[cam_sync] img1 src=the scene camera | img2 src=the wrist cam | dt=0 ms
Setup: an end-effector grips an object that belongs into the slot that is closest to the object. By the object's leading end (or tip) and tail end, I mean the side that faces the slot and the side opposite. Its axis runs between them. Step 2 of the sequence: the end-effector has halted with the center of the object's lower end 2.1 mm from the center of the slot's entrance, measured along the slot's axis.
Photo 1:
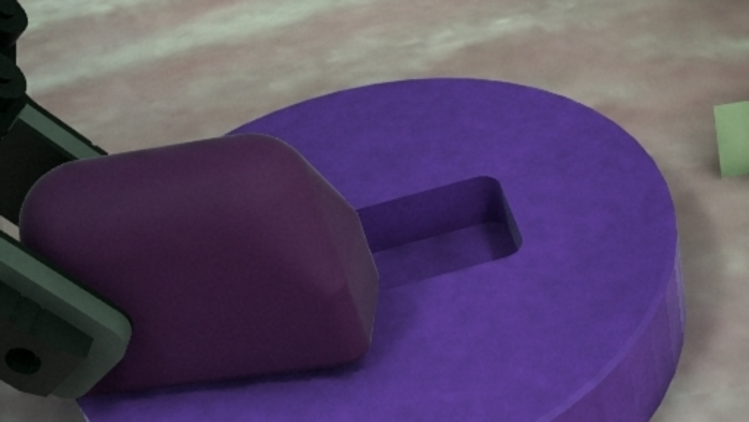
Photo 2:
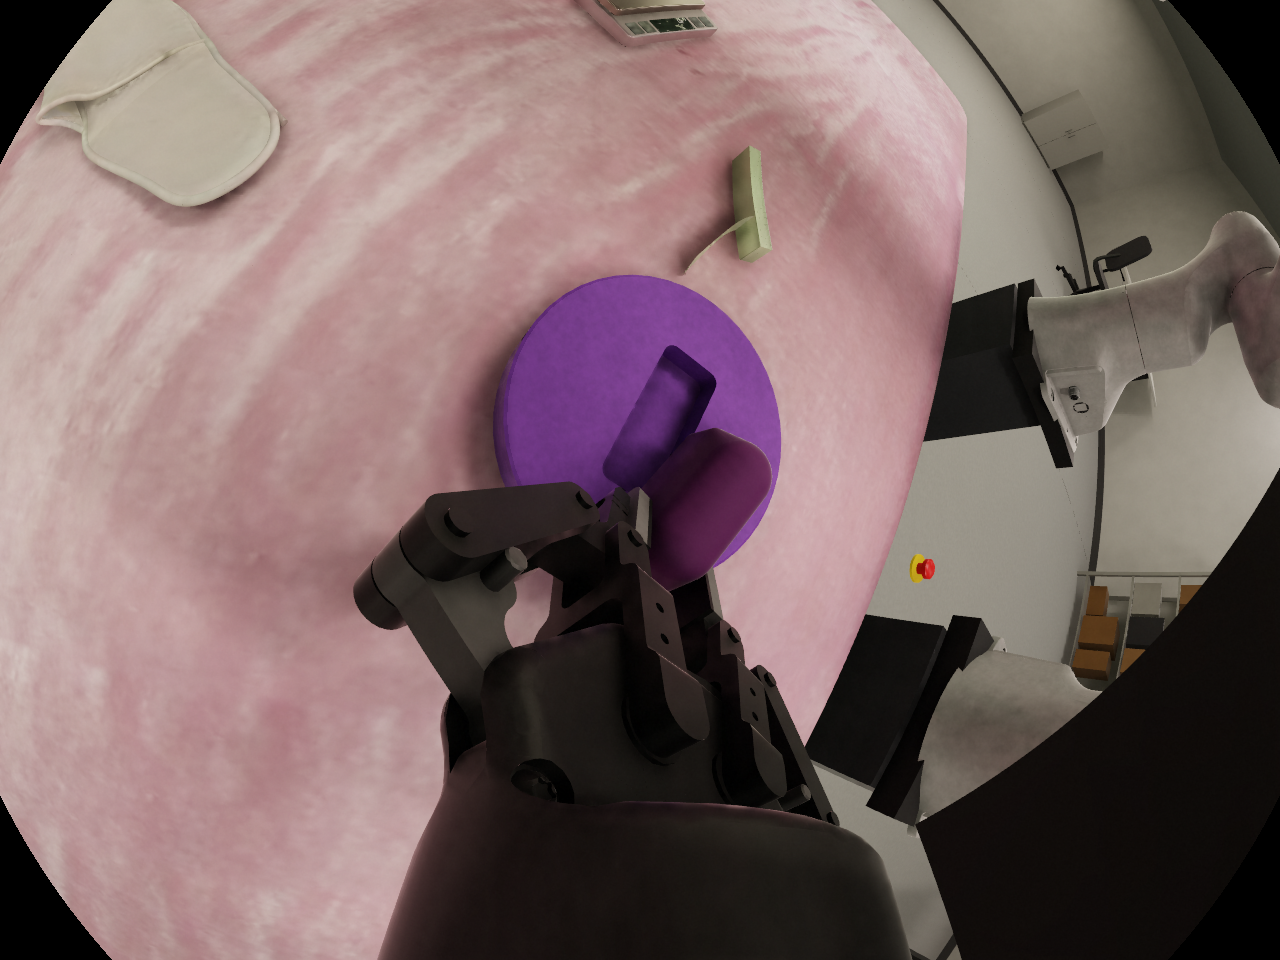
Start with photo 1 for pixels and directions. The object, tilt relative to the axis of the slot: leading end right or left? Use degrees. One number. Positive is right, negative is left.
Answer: 2
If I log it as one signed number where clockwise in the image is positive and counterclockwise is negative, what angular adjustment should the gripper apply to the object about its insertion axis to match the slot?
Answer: -14°
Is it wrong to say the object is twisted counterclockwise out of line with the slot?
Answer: Yes
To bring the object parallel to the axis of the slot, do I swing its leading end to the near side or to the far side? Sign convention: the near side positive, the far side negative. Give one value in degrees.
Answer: -2
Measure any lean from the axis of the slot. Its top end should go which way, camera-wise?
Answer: Toward the camera.
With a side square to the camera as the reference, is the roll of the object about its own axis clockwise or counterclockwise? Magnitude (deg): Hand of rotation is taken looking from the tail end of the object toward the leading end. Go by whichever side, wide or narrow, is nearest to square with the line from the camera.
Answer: Clockwise, 26°
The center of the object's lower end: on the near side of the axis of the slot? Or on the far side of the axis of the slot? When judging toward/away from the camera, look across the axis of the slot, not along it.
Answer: Near side
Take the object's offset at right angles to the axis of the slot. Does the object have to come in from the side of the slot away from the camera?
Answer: No
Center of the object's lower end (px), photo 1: (220, 335)
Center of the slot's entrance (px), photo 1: (360, 251)
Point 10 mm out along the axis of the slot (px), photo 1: (349, 214)
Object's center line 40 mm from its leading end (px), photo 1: (149, 172)
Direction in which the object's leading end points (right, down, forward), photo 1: [0.26, 0.79, 0.56]
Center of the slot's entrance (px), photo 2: (664, 422)
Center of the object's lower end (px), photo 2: (667, 509)
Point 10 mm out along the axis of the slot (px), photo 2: (677, 417)
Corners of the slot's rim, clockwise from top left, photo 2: (669, 340), (719, 380), (657, 510), (598, 472)
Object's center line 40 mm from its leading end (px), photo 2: (724, 508)
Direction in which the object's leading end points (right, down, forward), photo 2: [-0.41, 0.05, 0.91]
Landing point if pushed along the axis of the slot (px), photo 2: (664, 509)
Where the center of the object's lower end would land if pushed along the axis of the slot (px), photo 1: (223, 342)
